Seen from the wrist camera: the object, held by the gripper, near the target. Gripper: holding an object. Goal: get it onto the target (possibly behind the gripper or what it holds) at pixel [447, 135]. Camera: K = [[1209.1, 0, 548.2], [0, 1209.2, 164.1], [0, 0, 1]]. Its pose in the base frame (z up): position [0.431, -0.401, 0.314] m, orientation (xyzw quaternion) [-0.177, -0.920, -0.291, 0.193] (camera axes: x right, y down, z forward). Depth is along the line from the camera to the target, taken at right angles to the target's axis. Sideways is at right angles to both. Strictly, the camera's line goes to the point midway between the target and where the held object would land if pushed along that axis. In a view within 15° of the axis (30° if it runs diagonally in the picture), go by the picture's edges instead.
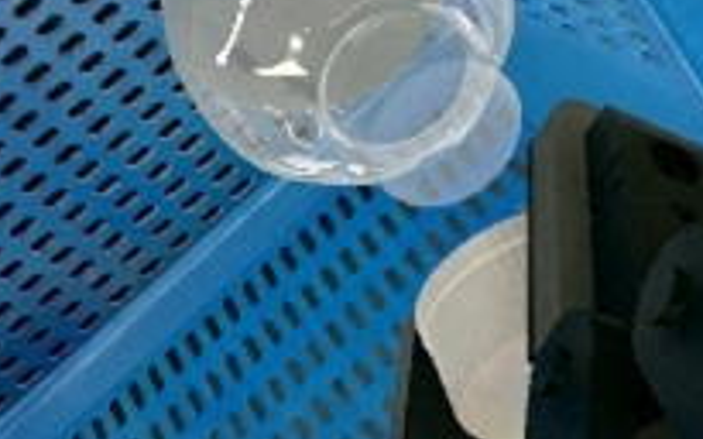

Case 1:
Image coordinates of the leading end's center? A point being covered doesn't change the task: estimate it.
(532, 281)
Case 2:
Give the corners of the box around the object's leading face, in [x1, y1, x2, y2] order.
[414, 200, 644, 353]
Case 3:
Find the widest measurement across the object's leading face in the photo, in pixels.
246 px
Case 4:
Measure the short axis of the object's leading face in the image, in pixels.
126 px
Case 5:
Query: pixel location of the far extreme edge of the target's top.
(488, 184)
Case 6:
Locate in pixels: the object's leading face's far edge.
(578, 323)
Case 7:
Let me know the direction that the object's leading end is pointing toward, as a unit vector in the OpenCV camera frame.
[-0.35, -0.73, 0.58]
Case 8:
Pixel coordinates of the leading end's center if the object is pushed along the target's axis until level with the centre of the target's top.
(416, 141)
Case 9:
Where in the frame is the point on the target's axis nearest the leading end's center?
(567, 272)
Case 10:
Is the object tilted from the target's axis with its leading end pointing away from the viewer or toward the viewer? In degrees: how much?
toward, 13°
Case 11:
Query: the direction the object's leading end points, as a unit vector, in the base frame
[-0.16, -0.29, -0.94]
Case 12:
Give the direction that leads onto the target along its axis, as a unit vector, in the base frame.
[0.00, 0.00, -1.00]
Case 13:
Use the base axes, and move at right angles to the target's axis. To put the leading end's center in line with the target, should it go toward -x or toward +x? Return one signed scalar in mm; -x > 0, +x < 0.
+5
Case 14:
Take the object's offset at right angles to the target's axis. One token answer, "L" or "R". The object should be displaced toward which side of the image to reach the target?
R
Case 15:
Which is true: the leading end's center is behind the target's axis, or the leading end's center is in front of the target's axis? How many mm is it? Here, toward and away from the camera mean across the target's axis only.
in front, 3 mm
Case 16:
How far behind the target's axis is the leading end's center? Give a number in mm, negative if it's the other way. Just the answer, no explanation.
-3
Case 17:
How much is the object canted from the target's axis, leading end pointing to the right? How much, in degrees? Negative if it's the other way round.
+14
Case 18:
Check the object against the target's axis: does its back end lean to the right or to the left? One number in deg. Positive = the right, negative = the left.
-14
